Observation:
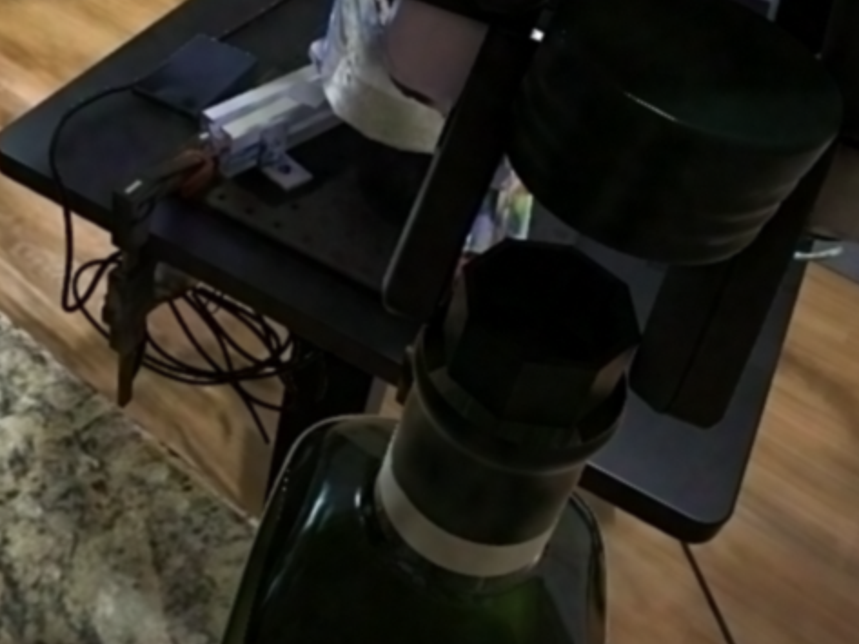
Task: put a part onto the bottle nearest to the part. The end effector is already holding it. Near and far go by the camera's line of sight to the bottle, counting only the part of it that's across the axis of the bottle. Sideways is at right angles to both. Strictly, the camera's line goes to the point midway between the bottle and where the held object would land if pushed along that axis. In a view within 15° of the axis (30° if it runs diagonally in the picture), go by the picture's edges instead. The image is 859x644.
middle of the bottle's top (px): [550, 299]
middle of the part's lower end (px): [628, 167]
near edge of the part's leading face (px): [596, 243]
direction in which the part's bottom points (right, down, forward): [-0.17, 0.69, 0.70]
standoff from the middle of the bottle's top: 28.4 mm
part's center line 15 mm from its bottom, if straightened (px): [675, 63]
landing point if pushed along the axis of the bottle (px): [558, 322]
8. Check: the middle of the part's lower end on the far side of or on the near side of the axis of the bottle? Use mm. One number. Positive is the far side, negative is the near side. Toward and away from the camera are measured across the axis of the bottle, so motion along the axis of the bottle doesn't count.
-3.7
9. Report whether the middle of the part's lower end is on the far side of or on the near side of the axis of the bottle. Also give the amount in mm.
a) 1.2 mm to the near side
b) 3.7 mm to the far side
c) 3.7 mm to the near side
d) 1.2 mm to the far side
c
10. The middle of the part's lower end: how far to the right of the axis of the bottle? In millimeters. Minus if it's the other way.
2.2
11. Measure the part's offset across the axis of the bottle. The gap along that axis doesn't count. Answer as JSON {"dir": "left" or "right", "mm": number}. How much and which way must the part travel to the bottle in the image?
{"dir": "left", "mm": 2.2}
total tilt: 6.0°
